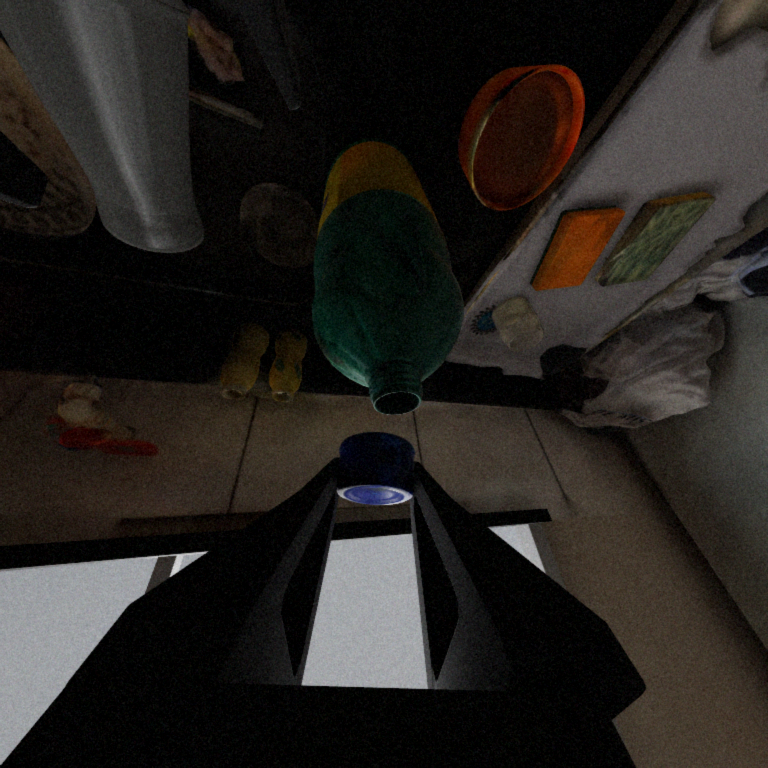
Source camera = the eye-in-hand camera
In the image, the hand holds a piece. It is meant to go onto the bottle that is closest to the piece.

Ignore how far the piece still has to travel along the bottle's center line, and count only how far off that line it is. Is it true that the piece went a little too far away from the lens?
No
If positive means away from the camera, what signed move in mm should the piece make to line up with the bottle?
+7.7 mm
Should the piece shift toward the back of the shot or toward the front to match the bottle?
Toward the back
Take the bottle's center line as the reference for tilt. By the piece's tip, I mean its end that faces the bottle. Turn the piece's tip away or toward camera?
toward
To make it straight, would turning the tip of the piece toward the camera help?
Yes
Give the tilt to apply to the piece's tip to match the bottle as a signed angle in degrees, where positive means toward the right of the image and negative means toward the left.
-6°
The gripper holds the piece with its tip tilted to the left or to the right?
The tip is tilted to the right.
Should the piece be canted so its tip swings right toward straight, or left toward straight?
Left
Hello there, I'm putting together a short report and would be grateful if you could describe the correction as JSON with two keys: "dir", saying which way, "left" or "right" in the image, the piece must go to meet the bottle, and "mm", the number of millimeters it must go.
{"dir": "right", "mm": 12.3}
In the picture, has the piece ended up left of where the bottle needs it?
Yes
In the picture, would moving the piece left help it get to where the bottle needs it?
No
